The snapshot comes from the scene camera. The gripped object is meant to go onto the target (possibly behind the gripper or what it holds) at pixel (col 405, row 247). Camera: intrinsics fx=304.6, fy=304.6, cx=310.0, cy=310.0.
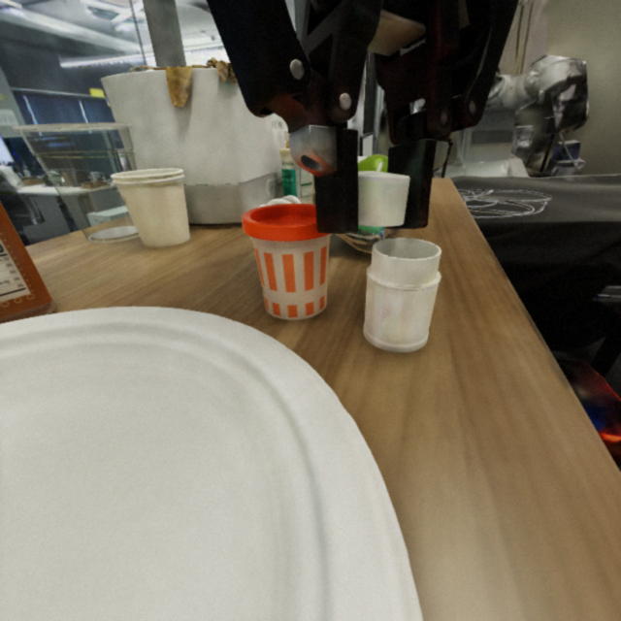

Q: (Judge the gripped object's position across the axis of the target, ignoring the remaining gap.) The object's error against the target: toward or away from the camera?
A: Away

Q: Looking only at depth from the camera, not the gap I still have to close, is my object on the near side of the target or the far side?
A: It's on the far side.

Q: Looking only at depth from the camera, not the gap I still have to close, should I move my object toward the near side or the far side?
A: Toward the near side.

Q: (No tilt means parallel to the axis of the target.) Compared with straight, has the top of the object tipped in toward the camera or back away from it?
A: It has tipped 7 degrees back away from the camera.

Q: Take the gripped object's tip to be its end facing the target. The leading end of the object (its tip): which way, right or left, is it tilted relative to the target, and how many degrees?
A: Left, 3°

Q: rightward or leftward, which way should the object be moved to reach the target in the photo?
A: rightward

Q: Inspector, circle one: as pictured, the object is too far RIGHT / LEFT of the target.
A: Left

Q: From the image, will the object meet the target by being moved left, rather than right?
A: No
